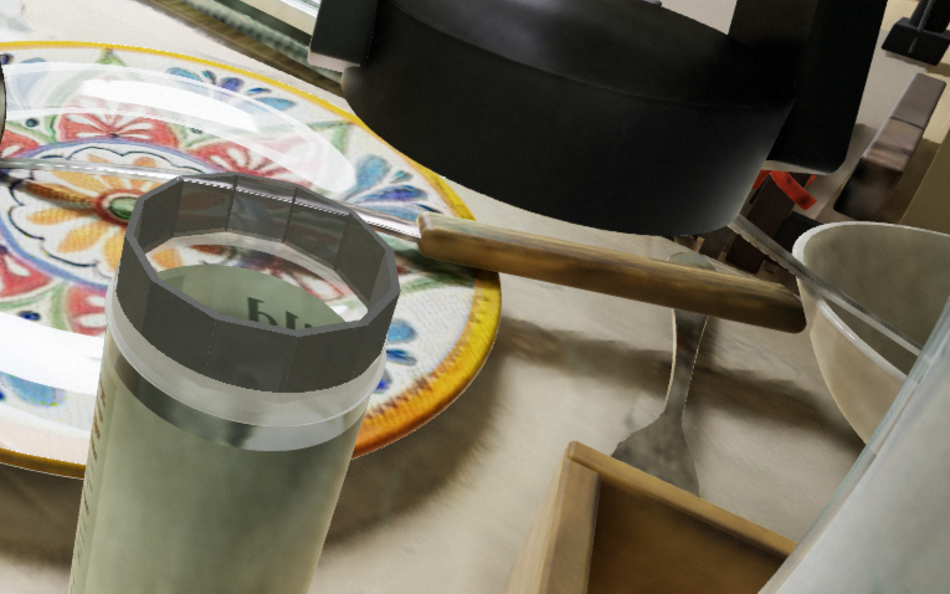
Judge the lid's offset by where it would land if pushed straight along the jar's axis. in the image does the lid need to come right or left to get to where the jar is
left

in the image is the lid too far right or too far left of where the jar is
too far right

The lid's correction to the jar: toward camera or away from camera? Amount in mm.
Away from camera, 4.5 mm.

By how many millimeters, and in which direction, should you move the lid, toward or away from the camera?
4.5 mm away from the camera
